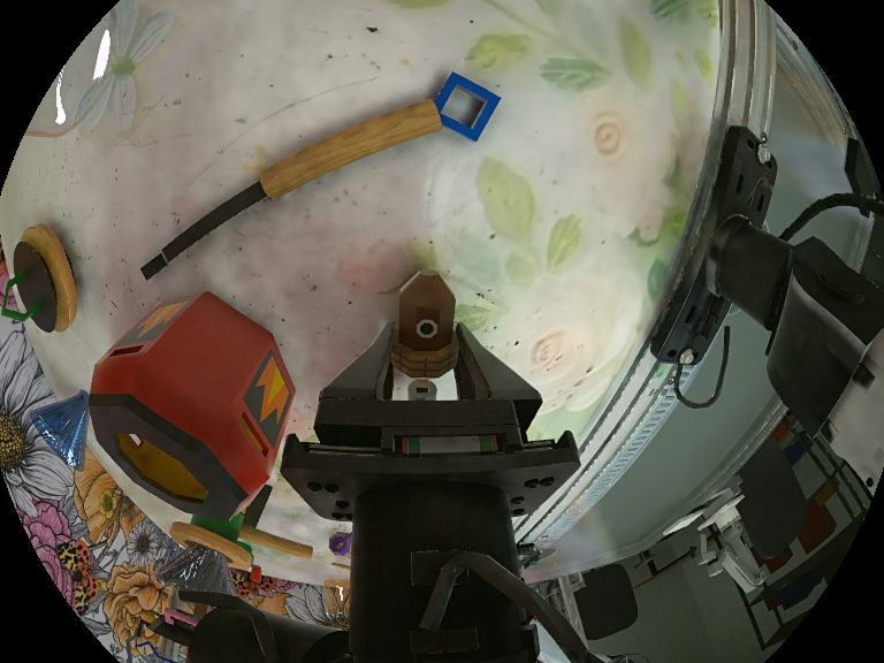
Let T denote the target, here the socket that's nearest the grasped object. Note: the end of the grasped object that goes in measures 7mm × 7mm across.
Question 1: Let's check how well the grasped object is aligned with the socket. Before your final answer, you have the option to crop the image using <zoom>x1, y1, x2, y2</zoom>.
<zoom>360, 310, 480, 430</zoom>
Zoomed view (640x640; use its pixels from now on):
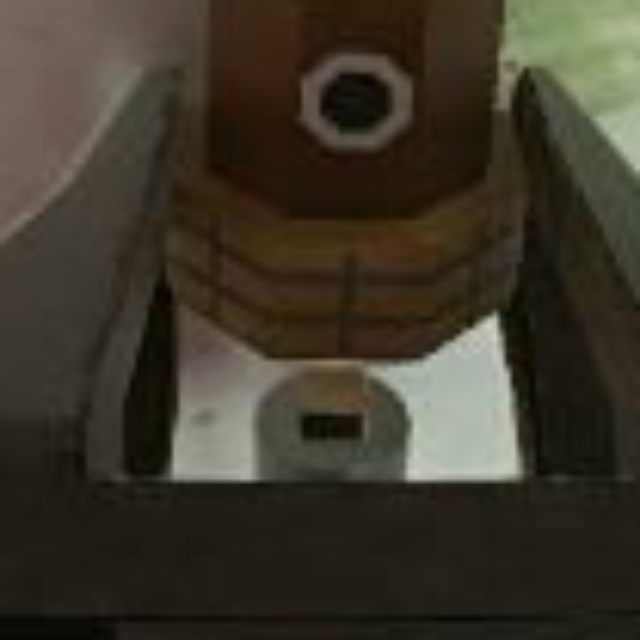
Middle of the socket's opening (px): (332, 418)
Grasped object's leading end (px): (332, 394)
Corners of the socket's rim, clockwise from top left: (298, 396), (364, 396), (368, 441), (300, 441)
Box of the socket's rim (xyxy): [298, 396, 368, 441]
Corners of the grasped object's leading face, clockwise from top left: (301, 374), (362, 375), (364, 414), (301, 413)
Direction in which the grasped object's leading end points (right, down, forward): [-0.07, 0.87, 0.49]
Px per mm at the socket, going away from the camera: 5.6
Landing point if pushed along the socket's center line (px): (330, 450)
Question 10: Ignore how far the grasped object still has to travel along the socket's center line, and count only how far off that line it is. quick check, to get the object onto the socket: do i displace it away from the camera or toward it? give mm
away from the camera, 6 mm
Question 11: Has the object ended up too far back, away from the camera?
No
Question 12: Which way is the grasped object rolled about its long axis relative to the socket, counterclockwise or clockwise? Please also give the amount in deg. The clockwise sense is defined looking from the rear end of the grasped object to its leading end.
Hard to tell from this view: probably between 13° clockwise and 24° counterclockwise. I'd look again from closer, or from another side.
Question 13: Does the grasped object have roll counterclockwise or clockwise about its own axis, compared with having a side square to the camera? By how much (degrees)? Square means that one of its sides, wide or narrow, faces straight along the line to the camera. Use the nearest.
Hard to tell from this view: probably between 27° clockwise and 10° counterclockwise. A closer look or another angle would help.
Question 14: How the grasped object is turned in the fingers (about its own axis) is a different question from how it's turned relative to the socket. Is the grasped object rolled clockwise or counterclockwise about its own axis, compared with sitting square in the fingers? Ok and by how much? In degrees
Can't tell exactly from this view: probably between 19° clockwise and 18° counterclockwise. I'd look again from closer, or from another side.
